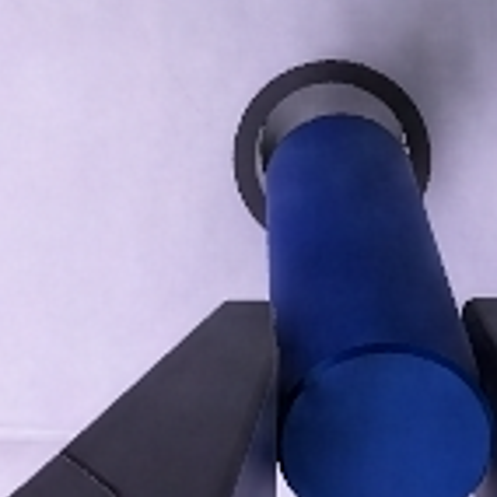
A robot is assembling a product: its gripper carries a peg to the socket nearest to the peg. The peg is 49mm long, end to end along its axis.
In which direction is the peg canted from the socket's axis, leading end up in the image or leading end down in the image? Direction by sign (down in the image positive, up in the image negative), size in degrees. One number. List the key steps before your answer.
Leading end at [338, 181]
30 mm back along its center line: [362, 315]
If it were straight, that would be at [336, 229]
The difference has a component of 87.9 px down in the image
At about 11.45 px/mm, that's 87.9 / 11.45 = 7.7 mm
Its back end leans asin(7.7 / 30) = 15° that way, so its leading end points up in the image
Answer: -15
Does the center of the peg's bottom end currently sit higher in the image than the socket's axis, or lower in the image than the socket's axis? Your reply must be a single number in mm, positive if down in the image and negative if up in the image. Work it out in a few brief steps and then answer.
Leading end at [338, 181], socket at [331, 158]
Gap along the axis ≈ 3.7 mm
Pushed straight in, it lands at [338, 176]
Its miss has a component of 17.9 px down in the image
Scale that way ≈ 8.86 px/mm
Offset = 17.9 / 8.86 = 2.0 mm
Answer: 2.0
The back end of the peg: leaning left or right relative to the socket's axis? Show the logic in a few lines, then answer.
Leading end at [338, 181]
30 mm back along its center line: [362, 315]
If it were straight, that would be at [336, 229]
The difference has a component of 26.7 px right
At about 11.6 px/mm, that's 26.7 / 11.6 = 2.3 mm
Its back end leans asin(2.3 / 30) = 4° that way, so its leading end points left
Answer: Right
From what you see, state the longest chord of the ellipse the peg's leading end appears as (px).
147 px
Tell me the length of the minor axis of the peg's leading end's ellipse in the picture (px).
135 px
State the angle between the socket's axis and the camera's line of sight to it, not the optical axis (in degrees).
7°
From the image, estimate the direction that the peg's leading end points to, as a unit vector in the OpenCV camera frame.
[0.01, -0.30, 0.95]
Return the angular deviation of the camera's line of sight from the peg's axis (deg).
23°
